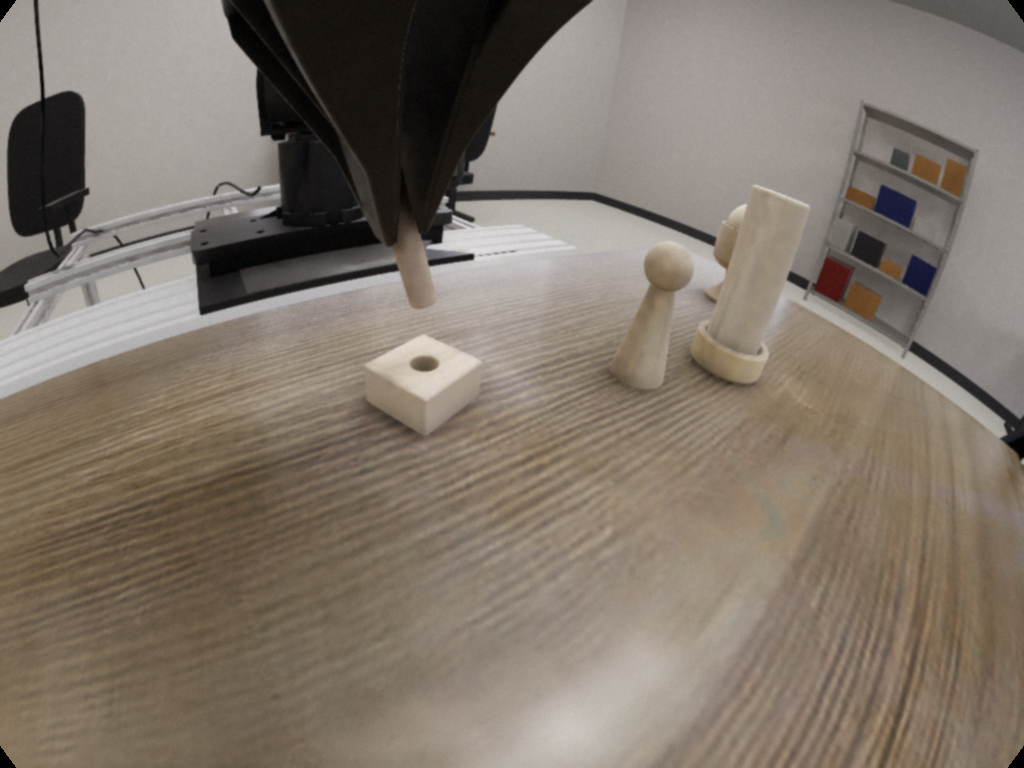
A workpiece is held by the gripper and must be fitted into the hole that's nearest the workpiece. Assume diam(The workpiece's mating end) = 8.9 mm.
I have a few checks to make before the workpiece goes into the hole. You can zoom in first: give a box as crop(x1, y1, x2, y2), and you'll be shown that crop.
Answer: crop(320, 170, 570, 420)
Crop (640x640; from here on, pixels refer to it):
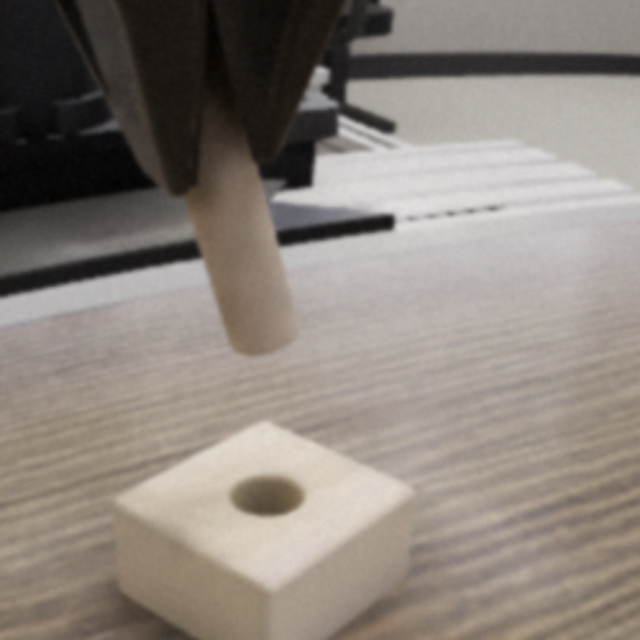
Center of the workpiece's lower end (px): (265, 337)
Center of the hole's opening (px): (266, 493)
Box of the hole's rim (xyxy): [230, 474, 303, 513]
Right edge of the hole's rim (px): (304, 493)
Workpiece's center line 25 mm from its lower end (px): (213, 149)
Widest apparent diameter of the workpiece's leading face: 73 px
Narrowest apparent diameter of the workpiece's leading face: 35 px
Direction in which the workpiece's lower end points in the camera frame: [0.13, 0.73, 0.67]
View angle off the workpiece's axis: 61.2 deg
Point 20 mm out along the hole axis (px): (270, 355)
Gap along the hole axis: 22.7 mm
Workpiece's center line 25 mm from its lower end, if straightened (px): (275, 137)
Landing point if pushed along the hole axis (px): (261, 495)
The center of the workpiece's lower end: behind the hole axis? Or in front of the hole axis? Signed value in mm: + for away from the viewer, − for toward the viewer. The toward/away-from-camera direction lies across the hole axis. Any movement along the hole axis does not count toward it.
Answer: -0.6
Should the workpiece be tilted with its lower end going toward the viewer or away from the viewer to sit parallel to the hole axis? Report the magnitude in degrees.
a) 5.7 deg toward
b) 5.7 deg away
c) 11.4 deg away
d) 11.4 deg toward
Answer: a
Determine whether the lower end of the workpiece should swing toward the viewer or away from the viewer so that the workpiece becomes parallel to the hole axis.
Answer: Toward
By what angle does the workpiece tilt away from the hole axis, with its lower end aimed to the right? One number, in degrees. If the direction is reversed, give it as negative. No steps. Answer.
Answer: 15.6
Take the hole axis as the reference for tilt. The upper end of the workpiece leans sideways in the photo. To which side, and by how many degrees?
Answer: Left, 15.6°
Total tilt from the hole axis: 16.6 deg
